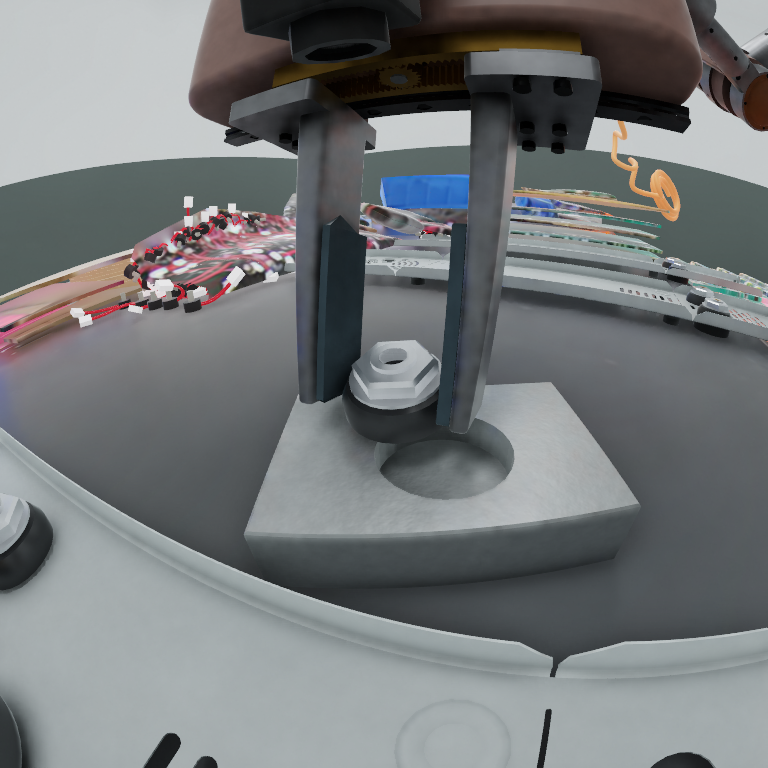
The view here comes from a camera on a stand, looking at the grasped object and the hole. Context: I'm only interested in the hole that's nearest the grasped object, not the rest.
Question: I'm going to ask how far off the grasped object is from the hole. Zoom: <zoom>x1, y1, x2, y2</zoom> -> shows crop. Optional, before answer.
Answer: <zoom>240, 260, 590, 610</zoom>
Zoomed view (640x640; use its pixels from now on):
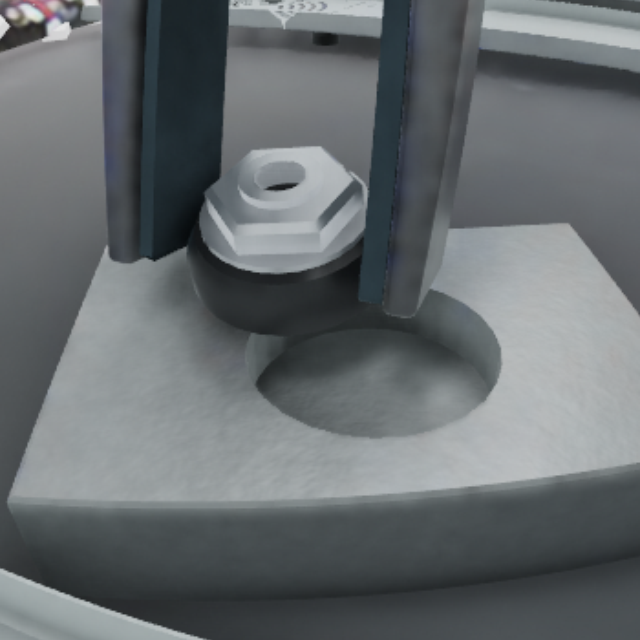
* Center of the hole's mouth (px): [374, 347]
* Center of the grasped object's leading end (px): [292, 259]
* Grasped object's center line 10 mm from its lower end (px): [284, 205]
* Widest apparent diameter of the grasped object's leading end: 202 px
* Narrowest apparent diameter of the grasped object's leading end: 136 px
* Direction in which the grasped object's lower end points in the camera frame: [0.13, 0.76, 0.63]
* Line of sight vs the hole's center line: 53°
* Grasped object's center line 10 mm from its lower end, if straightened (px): [289, 196]
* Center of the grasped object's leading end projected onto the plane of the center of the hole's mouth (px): [293, 284]
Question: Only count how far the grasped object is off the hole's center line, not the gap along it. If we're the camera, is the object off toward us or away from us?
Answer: away from us
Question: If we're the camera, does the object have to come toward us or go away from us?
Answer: toward us
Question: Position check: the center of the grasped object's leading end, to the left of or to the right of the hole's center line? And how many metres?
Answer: 0.011 m left
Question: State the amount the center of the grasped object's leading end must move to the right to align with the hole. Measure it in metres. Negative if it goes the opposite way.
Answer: +0.011
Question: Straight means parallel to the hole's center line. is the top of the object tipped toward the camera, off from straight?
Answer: yes
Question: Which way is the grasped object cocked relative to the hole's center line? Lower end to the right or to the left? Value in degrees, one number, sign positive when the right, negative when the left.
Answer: +4
